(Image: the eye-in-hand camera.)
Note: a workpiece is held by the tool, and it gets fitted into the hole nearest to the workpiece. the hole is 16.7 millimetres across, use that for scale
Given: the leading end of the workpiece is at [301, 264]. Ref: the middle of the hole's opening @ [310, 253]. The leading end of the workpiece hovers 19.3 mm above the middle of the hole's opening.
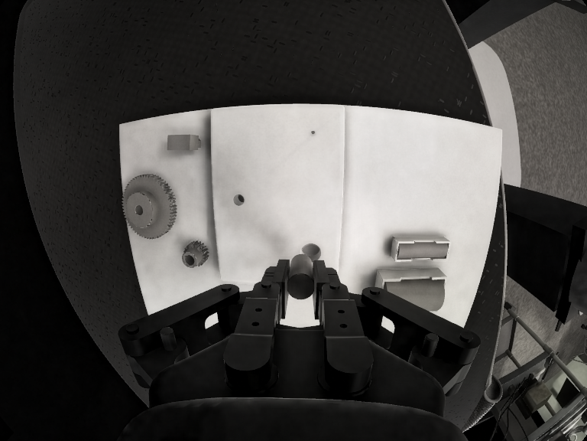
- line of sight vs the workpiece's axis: 15.4 degrees
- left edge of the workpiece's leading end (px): [290, 263]

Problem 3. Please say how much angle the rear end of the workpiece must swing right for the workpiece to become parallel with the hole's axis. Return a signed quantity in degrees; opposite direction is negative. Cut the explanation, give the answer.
-1.3
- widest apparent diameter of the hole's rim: 20 px
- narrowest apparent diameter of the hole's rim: 19 px
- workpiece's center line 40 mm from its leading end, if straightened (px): [298, 291]
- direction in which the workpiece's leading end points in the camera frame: [0.04, -0.09, 0.99]
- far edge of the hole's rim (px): [310, 262]
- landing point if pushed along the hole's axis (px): [302, 254]

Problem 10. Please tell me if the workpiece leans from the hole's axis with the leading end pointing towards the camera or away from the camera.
away

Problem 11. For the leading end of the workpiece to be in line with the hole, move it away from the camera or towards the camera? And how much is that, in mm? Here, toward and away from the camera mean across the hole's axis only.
towards, 1 mm

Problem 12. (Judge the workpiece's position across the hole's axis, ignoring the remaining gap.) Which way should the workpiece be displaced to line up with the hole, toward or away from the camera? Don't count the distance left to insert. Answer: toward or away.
toward

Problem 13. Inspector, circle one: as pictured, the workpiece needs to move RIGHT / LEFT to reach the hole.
Right

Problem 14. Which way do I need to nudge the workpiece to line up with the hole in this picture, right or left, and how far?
Right, 7 mm
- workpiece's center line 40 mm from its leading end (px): [300, 281]
